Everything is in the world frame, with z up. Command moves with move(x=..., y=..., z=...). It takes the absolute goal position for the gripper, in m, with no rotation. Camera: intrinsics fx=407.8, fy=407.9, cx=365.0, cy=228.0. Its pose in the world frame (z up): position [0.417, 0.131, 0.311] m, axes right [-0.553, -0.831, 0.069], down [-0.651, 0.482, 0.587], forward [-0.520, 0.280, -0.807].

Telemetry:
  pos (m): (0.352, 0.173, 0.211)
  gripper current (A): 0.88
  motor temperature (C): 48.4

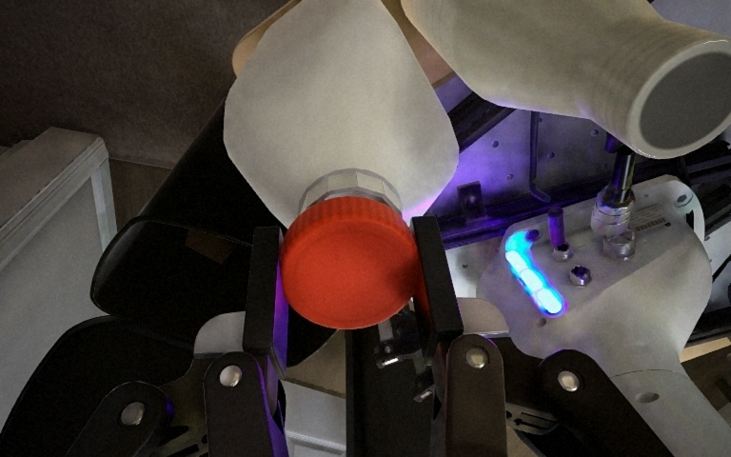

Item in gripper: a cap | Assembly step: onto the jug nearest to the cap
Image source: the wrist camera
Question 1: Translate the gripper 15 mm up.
move(x=0.352, y=0.173, z=0.226)
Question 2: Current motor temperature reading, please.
48.4 C
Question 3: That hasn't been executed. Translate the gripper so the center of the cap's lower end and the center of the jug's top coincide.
move(x=0.351, y=0.172, z=0.201)
